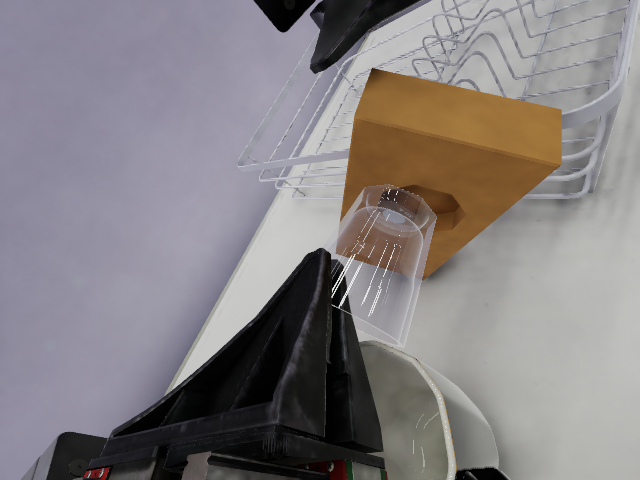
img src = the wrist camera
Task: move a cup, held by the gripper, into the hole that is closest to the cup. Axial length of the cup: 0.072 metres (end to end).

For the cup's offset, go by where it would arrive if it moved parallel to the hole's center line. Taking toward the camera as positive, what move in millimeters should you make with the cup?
-7.9 mm

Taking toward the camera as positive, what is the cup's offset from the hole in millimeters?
7.9 mm

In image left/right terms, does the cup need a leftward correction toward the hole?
No

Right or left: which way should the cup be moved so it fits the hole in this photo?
right

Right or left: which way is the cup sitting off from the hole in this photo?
left

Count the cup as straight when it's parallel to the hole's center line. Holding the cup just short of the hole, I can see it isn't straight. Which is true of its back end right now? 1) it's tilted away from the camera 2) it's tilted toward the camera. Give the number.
1

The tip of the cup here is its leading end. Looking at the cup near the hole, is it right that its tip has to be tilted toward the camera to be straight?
No

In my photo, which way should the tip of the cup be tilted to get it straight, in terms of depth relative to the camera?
Away from the camera

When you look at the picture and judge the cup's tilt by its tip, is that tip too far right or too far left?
The tip is too far right.

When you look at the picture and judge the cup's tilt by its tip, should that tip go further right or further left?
The tip should go further left.

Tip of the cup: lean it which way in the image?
Left
